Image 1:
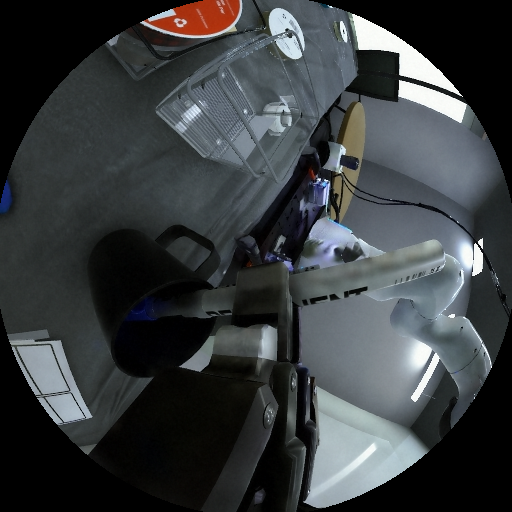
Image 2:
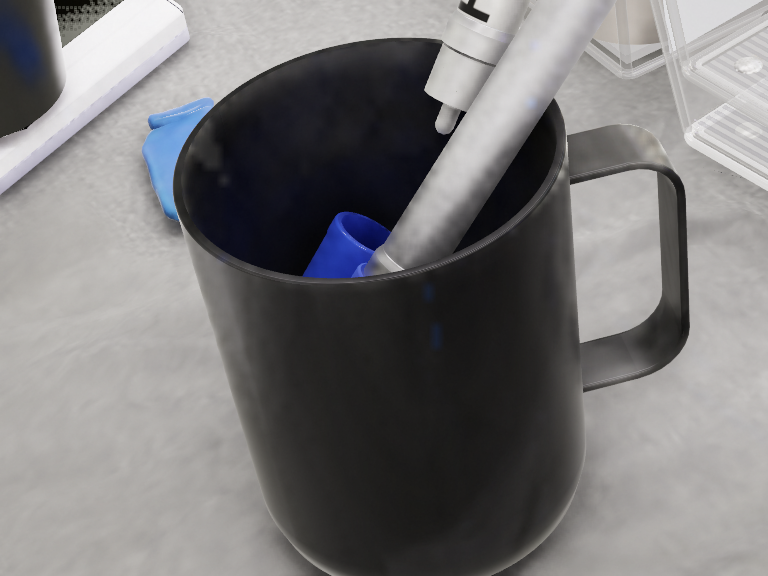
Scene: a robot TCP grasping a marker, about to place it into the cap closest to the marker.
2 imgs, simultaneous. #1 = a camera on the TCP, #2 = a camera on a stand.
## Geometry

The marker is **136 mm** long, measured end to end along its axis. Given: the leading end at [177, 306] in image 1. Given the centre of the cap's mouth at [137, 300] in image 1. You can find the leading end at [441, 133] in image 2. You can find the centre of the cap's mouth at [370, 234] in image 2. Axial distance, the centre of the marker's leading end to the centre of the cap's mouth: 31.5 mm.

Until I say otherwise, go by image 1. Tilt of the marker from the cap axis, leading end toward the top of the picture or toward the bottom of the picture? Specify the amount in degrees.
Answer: Down, 0.8°
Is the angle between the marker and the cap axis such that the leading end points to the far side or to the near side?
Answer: Far side
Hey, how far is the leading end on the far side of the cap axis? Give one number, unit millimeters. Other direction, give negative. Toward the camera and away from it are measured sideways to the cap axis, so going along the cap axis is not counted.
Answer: 5.6
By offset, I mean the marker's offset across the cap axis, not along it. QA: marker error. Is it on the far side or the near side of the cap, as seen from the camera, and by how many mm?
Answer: Far side, 5.6 mm
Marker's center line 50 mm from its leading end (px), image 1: [252, 297]
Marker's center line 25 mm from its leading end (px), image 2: [485, 25]
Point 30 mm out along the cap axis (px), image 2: [436, 126]
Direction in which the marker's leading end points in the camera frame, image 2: [-0.37, 0.89, 0.28]
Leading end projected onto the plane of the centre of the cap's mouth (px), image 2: [370, 249]
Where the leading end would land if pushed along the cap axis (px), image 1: [143, 307]
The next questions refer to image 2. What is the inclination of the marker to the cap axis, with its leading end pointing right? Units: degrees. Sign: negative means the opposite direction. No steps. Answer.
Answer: 8.9
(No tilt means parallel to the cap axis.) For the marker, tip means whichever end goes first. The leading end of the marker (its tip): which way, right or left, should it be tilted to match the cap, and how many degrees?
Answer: Left, 8.9°
